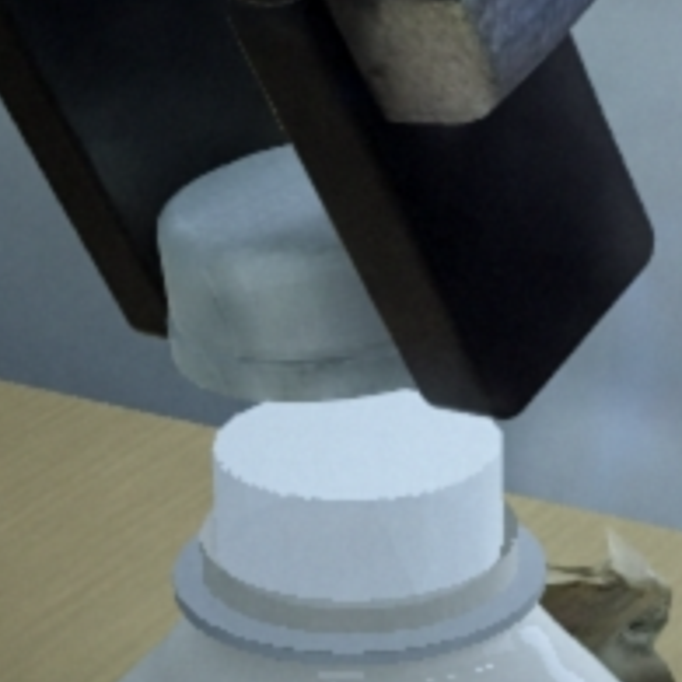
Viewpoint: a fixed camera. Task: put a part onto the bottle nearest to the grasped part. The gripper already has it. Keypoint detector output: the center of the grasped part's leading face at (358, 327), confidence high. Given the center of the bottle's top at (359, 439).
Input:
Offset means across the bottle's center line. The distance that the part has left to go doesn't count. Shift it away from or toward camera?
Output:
Toward

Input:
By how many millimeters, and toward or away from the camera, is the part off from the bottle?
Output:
1.8 mm away from the camera.

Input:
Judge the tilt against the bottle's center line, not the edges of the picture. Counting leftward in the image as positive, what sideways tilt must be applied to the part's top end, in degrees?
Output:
-8°

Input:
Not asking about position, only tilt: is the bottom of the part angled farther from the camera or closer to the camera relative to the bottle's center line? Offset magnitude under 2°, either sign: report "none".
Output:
none
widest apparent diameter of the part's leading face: 370 px
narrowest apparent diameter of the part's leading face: 135 px
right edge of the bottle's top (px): (504, 436)
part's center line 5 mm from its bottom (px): (348, 266)
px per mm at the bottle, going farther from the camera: 5.2
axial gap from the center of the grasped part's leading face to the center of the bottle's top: 8.7 mm
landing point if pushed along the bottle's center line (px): (360, 430)
